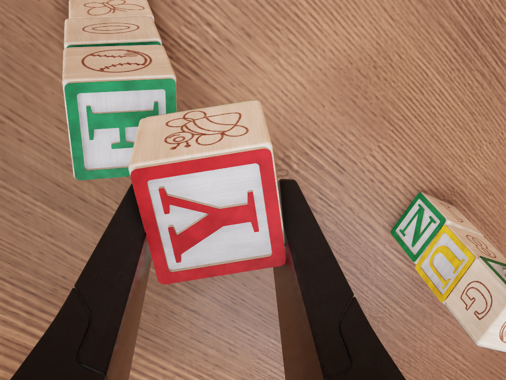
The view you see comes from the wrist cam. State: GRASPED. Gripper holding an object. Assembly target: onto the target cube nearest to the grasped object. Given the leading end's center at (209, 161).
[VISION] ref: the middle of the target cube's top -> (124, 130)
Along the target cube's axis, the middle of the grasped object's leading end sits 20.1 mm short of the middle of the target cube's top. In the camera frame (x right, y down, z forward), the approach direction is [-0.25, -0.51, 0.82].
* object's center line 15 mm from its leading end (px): (210, 188)
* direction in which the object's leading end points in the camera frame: [-0.08, -0.46, 0.88]
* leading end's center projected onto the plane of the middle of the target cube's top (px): (196, 127)
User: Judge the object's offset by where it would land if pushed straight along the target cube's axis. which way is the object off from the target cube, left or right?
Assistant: right
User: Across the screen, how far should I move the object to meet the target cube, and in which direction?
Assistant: 19 mm to the left
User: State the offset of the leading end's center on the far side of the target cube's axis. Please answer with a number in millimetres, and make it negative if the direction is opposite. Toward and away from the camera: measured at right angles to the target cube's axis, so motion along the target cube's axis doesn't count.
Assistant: 5
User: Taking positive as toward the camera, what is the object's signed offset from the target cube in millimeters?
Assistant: -5 mm
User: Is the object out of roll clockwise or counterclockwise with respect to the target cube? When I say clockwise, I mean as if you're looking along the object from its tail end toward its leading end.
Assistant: counterclockwise
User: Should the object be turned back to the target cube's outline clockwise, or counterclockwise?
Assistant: clockwise
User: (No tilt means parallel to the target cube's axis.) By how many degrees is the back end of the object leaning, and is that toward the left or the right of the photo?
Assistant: 9.3°, toward the left.
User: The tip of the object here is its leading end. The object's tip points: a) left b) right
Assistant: b
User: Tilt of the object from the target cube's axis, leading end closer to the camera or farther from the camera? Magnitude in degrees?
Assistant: 5.9° farther
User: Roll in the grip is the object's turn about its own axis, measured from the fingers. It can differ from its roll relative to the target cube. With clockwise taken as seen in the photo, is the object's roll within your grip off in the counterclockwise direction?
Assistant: Yes
